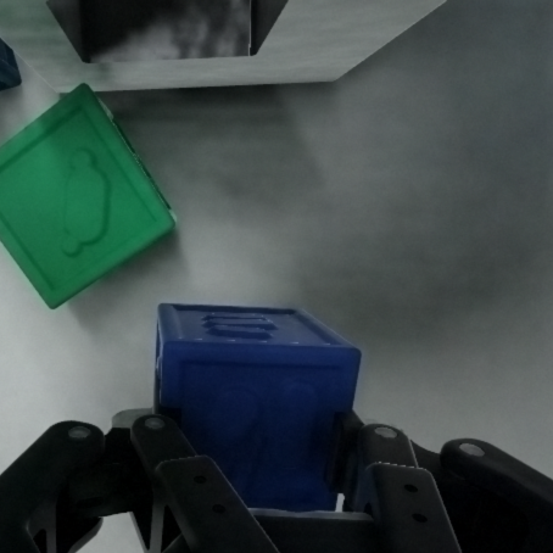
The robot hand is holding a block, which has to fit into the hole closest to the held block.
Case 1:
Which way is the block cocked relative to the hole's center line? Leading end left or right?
Right

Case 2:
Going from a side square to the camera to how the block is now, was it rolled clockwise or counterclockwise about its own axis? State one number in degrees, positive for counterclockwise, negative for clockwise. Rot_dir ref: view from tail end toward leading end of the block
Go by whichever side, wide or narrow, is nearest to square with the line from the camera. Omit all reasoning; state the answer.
-13

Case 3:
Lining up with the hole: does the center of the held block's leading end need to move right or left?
Left

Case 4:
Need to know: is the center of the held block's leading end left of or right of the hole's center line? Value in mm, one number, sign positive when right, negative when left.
22

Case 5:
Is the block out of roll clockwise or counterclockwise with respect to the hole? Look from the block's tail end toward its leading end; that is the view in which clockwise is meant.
Clockwise

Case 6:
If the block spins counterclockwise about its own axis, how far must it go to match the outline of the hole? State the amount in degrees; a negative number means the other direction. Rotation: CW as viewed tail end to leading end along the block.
3
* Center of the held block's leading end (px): (245,321)
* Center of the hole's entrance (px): (168,33)
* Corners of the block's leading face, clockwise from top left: (157,301), (304,307), (365,349), (163,341)
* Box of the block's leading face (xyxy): [157, 301, 365, 349]
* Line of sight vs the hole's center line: 75°
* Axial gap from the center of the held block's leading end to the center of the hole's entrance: 81 mm
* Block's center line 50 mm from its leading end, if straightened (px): (242,464)
